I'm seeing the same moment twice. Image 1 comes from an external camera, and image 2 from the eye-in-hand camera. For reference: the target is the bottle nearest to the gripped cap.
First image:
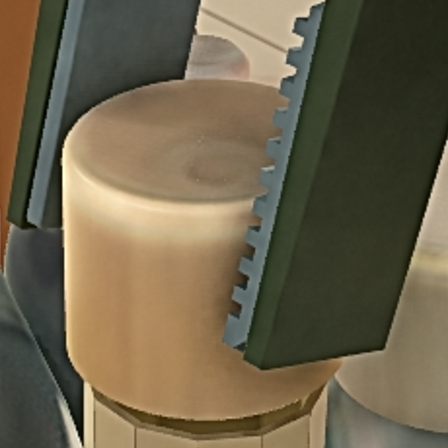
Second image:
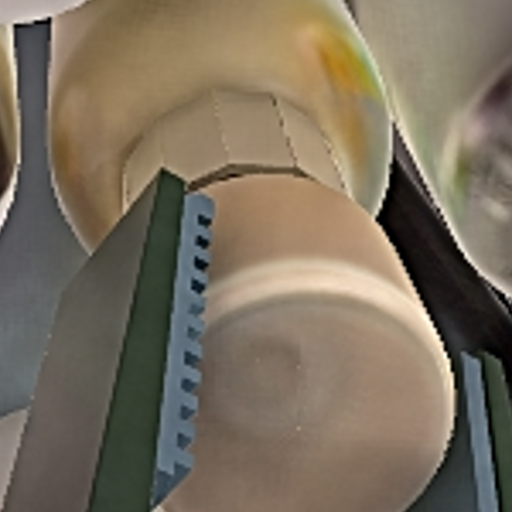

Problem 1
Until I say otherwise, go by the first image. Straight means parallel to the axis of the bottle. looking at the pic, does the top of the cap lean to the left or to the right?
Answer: left

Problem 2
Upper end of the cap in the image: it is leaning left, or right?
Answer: left

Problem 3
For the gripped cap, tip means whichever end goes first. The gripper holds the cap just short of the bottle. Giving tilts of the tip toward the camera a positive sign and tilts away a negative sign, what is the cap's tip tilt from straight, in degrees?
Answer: -2°

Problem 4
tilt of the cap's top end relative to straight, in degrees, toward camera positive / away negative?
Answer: +2°

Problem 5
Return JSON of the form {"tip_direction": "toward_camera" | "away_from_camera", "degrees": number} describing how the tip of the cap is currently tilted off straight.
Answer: {"tip_direction": "away_from_camera", "degrees": 2}

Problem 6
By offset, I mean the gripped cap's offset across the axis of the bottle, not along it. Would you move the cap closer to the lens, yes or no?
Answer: Yes
